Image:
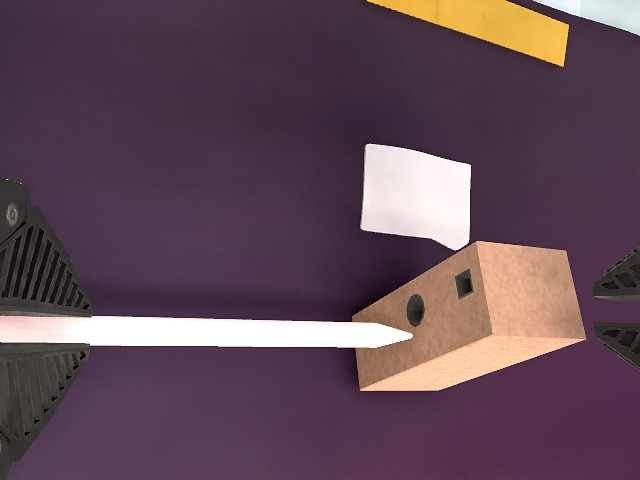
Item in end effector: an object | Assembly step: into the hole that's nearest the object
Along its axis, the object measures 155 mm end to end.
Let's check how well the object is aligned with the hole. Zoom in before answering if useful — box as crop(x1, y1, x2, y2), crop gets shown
crop(330, 280, 450, 400)
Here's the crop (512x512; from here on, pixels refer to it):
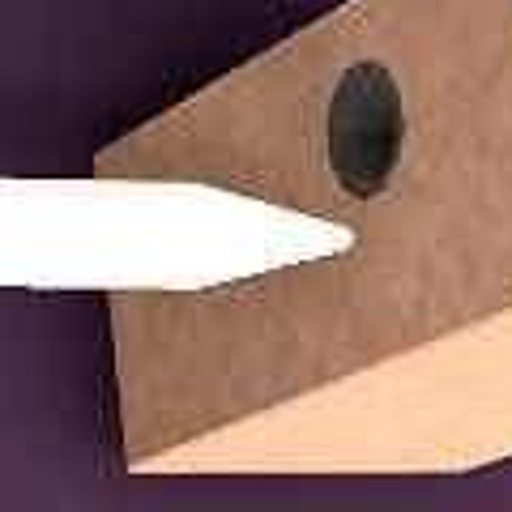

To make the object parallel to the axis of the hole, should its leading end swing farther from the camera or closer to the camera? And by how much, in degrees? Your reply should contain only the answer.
0.6° farther

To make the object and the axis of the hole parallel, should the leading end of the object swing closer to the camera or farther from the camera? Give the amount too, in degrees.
0.6° farther

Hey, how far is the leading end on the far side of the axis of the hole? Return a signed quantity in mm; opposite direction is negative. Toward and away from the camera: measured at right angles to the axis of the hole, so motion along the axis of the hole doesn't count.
-0.6
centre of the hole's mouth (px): (364, 128)
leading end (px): (350, 237)
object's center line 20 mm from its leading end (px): (144, 234)
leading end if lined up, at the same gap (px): (350, 128)
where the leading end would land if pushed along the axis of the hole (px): (365, 238)
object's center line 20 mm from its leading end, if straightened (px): (146, 230)
